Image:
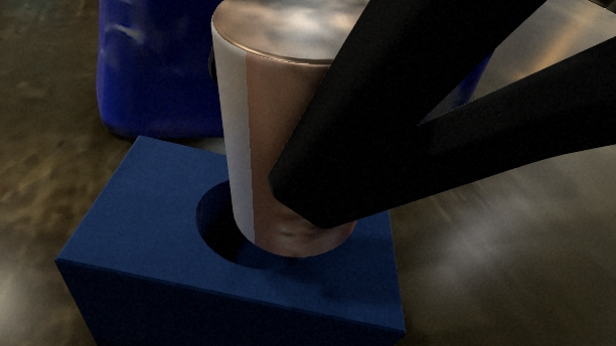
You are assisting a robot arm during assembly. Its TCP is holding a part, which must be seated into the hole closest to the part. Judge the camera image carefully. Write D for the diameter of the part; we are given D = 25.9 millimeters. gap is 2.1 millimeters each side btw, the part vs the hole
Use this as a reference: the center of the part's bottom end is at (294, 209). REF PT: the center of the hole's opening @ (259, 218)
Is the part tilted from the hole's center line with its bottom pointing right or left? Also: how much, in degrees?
9° right
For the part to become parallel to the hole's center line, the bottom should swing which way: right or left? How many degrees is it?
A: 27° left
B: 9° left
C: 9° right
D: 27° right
B
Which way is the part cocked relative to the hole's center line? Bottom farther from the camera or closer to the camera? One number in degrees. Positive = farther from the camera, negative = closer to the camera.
5
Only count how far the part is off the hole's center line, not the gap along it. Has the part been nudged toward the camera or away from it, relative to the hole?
Toward it
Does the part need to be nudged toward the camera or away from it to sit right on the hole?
Away from it
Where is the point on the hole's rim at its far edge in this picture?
(271, 181)
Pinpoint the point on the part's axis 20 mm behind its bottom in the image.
(302, 124)
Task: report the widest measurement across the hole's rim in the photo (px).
126
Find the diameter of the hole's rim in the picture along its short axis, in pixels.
89
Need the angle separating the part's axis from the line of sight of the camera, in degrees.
44
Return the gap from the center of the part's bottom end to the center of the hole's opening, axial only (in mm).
10
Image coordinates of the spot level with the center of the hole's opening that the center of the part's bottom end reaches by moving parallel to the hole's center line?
(284, 239)
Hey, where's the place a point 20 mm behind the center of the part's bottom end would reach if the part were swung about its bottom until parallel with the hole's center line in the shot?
(323, 122)
